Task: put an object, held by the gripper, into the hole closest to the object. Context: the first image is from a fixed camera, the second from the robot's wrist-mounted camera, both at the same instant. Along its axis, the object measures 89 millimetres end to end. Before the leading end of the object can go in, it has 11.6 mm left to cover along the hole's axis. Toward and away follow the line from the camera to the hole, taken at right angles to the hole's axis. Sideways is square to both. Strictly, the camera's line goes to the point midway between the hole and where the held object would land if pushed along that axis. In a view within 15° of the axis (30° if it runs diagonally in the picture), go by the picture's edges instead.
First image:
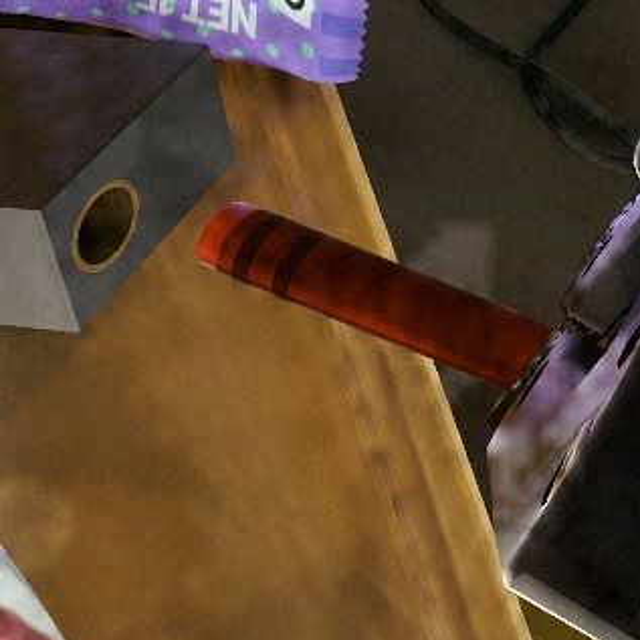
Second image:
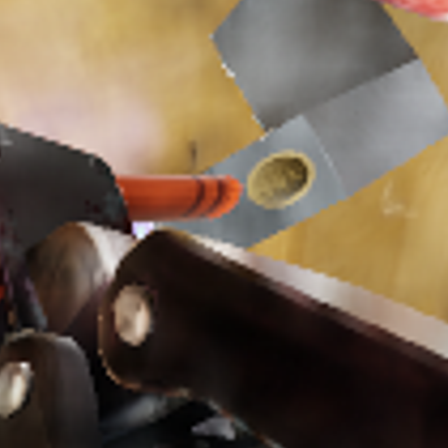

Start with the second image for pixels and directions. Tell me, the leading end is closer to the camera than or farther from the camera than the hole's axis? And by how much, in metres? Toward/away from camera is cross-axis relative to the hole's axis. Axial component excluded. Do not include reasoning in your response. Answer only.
Farther, 0.0050 m
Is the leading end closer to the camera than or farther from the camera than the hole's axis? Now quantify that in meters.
Farther, 0.0050 m
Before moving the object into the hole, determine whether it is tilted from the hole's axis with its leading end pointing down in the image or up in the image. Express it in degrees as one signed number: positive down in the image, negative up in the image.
15
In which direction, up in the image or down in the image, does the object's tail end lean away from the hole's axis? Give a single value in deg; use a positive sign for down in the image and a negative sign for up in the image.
-15
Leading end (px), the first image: (218, 231)
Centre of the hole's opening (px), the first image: (106, 226)
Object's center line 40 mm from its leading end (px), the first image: (521, 353)
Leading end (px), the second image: (216, 197)
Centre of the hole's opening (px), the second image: (280, 179)
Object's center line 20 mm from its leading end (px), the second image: (140, 199)
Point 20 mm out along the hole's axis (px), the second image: (216, 214)
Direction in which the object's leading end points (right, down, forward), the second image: [0.55, 0.04, 0.83]
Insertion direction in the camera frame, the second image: [0.51, -0.24, 0.82]
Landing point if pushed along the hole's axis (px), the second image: (253, 178)
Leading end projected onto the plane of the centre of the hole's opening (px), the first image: (131, 223)
